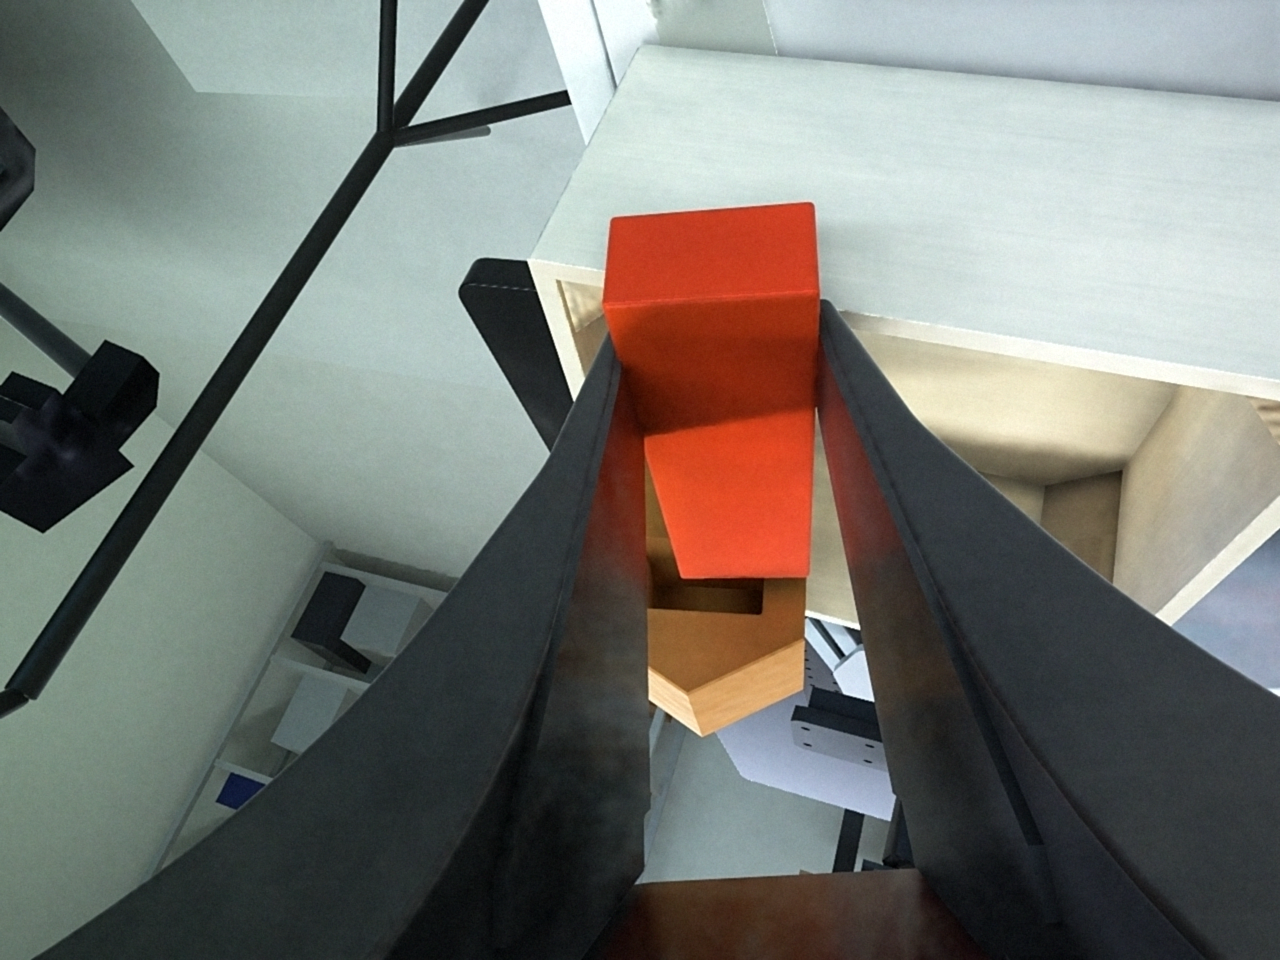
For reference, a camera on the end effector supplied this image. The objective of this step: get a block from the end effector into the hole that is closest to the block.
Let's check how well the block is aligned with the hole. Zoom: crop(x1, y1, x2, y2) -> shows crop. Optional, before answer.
crop(480, 100, 1050, 670)
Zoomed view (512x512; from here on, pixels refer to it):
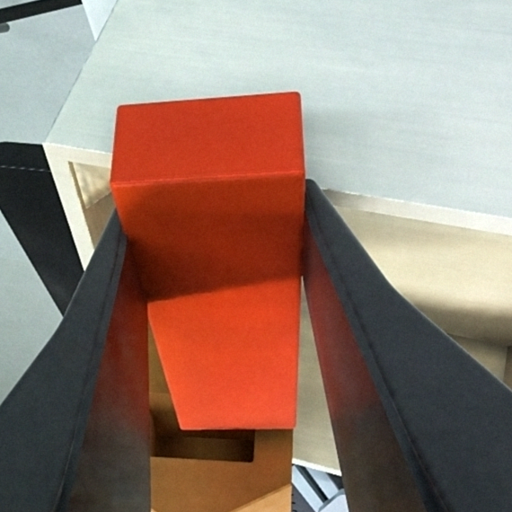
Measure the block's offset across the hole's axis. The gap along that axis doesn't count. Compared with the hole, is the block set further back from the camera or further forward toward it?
Further back
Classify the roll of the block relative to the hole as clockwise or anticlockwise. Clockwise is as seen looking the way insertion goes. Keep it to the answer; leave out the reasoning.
anticlockwise
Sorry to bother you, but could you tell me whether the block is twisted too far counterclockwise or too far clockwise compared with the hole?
Counterclockwise
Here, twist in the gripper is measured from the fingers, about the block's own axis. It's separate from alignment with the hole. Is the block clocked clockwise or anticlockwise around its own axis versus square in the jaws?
clockwise
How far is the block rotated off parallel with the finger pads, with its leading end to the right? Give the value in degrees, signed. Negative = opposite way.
0
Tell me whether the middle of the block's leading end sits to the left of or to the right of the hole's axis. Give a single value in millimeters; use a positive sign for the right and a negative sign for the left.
+11.0
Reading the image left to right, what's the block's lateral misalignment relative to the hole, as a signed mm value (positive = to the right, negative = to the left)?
+11.0 mm
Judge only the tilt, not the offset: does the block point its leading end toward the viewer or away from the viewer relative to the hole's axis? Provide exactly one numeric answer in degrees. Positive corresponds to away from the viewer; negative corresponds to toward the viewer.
+1
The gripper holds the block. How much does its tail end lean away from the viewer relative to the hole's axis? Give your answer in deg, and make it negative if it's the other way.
-1
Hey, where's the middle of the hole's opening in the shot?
(196, 426)
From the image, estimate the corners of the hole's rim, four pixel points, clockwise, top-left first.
(143, 392), (257, 397), (253, 462), (134, 455)
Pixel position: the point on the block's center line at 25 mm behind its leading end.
(231, 351)
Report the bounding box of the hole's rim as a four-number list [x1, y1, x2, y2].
[134, 392, 257, 462]
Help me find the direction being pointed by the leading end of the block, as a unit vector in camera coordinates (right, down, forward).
[0.15, 0.48, 0.86]
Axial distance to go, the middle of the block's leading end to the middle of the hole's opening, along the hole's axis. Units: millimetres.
6.0 mm
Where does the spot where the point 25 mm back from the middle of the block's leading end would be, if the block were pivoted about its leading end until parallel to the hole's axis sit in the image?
(231, 349)
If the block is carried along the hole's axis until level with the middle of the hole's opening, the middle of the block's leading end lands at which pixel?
(238, 410)
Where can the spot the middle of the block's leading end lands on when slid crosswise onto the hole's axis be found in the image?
(194, 416)
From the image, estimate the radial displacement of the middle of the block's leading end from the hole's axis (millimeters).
11.3
